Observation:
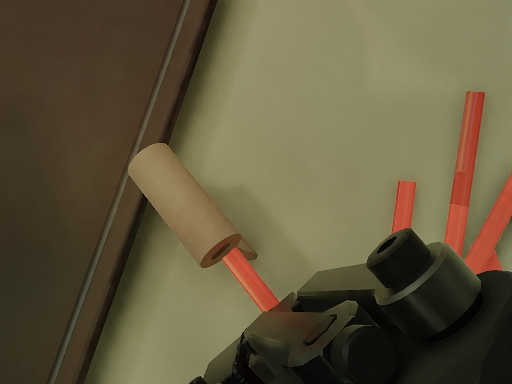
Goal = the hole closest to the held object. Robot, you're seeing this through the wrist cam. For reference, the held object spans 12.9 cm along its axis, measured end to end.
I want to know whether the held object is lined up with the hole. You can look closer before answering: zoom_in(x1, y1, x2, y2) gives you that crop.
zoom_in(180, 200, 300, 320)
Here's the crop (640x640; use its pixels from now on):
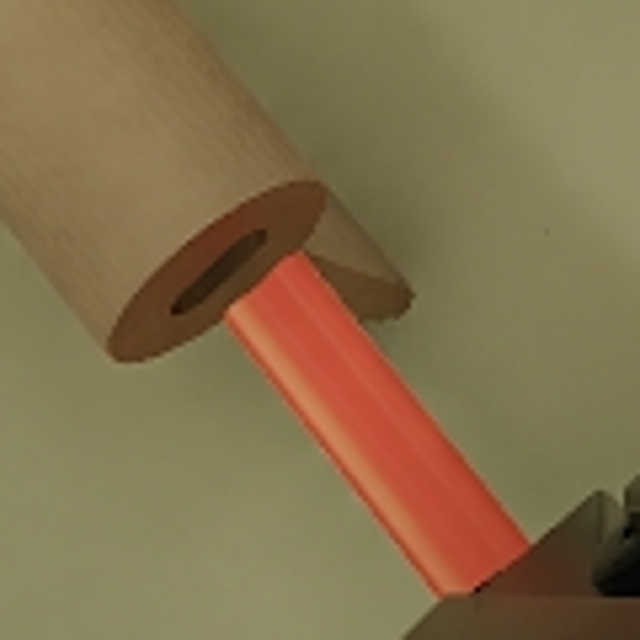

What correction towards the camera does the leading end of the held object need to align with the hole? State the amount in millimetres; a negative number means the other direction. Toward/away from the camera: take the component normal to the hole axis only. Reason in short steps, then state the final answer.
Leading end at (263, 287), hole at (219, 272)
Gap along the axis ≈ 3.2 mm
Pushed straight in, it lands at (232, 249)
Its miss has a component of 9.6 px towards the camera
Scale that way ≈ 4.97 px/mm
Offset = 9.6 / 4.97 = 1.9 mm
Final answer: -1.9
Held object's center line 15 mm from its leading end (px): (409, 474)
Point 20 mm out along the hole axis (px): (415, 517)
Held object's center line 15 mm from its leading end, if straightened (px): (412, 472)
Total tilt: 1°
